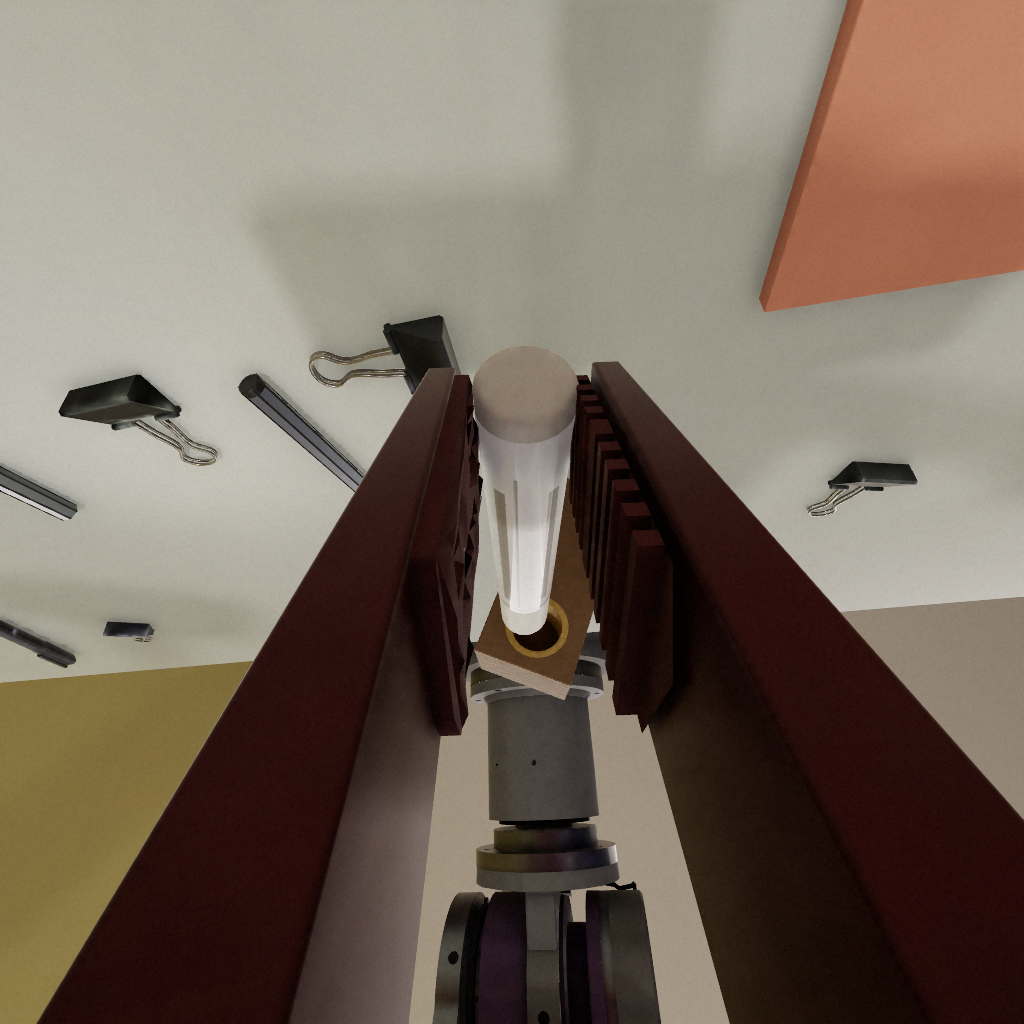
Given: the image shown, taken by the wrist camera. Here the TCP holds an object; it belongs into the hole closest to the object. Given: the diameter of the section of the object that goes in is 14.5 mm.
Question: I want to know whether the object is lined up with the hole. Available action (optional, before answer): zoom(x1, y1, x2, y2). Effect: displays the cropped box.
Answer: zoom(440, 550, 590, 700)
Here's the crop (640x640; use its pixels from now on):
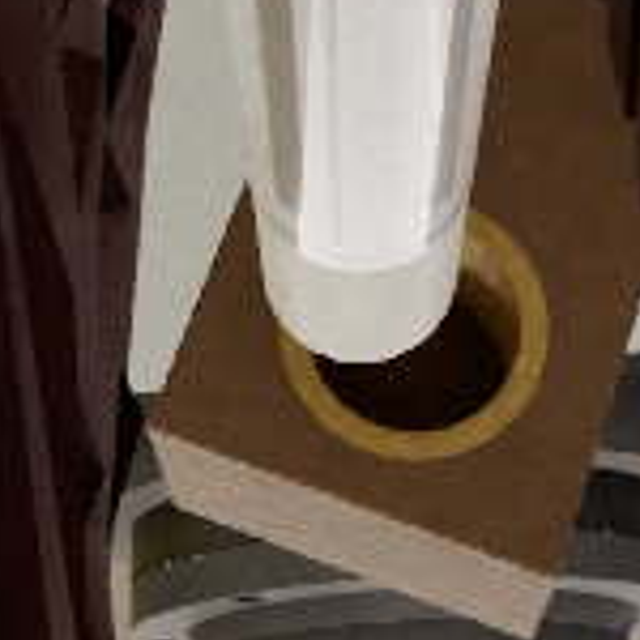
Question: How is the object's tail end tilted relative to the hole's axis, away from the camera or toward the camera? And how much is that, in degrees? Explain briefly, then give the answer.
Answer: Leading end at (360, 269)
30 mm back along its center line: (360, 128)
If it were straight, that would be at (359, 123)
The difference has a component of 4.6 px toward the camera
At about 14.96 px/mm, that's 4.6 / 14.96 = 0.3 mm
Its tail end leans asin(0.3 / 30) = 1° that way, so its leading end points away from the camera
Answer: 1 degree toward
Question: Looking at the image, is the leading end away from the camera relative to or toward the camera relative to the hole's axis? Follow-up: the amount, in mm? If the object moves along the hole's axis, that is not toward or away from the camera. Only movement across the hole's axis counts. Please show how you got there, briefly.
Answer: Leading end at (360, 269), hole at (413, 323)
Gap along the axis ≈ 22.9 mm
Pushed straight in, it lands at (360, 351)
Its miss has a component of 30.9 px toward the camera
Scale that way ≈ 11.65 px/mm
Offset = 30.9 / 11.65 = 2.7 mm
Answer: 2.7 mm toward
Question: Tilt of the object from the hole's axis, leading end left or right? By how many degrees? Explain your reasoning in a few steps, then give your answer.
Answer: Leading end at (360, 269)
30 mm back along its center line: (360, 128)
If it were straight, that would be at (359, 123)
The difference has a component of 1.4 px right
At about 15.9 px/mm, that's 1.4 / 15.9 = 0.1 mm
Its tail end leans asin(0.1 / 30) = 0° that way
Answer: 0 degrees
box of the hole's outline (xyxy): [305, 219, 521, 432]
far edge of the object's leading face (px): (364, 176)
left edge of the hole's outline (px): (305, 318)
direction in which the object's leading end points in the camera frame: [0.02, 0.47, 0.88]
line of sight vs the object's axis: 17 degrees
